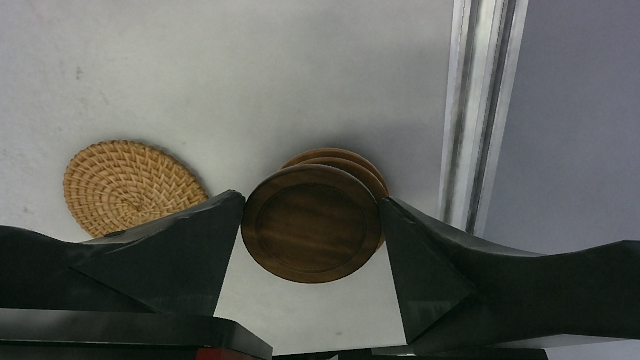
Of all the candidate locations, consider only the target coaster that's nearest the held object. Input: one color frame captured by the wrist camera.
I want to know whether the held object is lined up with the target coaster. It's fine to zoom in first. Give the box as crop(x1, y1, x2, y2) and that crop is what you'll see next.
crop(180, 60, 440, 320)
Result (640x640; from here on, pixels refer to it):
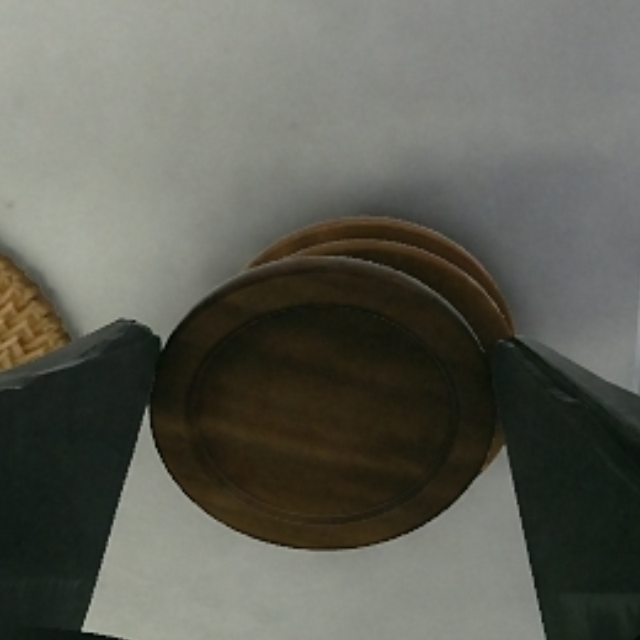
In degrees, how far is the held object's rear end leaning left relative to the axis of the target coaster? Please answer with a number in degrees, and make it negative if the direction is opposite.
0
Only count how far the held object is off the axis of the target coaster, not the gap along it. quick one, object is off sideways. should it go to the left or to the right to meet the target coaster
to the right
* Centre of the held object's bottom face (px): (323, 409)
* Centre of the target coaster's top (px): (363, 398)
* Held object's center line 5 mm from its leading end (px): (323, 420)
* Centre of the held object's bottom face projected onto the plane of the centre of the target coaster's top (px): (324, 393)
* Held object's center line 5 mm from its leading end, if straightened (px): (323, 420)
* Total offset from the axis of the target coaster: 0.0112 m
